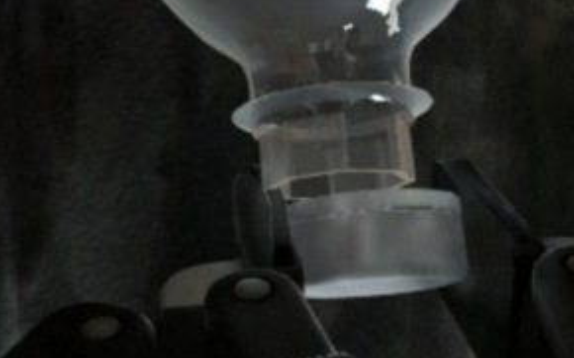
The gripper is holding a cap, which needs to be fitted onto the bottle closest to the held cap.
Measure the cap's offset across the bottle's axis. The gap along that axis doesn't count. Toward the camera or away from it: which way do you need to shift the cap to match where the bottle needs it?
Toward

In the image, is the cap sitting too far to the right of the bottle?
Yes

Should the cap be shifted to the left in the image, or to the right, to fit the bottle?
It should be shifted to the left.

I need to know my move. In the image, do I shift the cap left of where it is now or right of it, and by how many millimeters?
Left of it, 3.5 mm
